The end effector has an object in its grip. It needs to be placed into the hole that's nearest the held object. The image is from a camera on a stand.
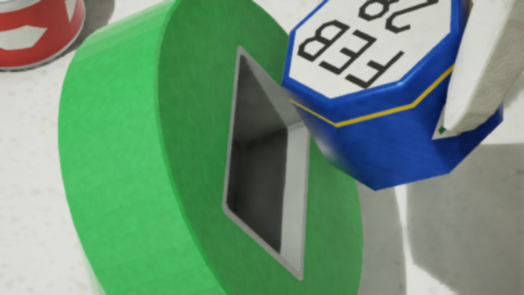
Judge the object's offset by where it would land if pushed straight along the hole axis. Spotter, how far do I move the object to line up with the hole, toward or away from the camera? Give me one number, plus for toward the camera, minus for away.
+17.1 mm
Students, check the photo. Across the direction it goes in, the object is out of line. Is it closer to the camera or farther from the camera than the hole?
Farther
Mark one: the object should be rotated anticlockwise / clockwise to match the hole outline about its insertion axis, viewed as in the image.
anticlockwise
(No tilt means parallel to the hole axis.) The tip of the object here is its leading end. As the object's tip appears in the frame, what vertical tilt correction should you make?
Tip tilted down
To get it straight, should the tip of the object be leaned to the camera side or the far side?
Lean it 5° to the far side.
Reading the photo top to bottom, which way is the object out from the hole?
Toward the top
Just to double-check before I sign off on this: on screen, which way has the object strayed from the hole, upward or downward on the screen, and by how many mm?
Upward, 13.2 mm
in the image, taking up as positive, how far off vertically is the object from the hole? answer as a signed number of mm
+13.2 mm
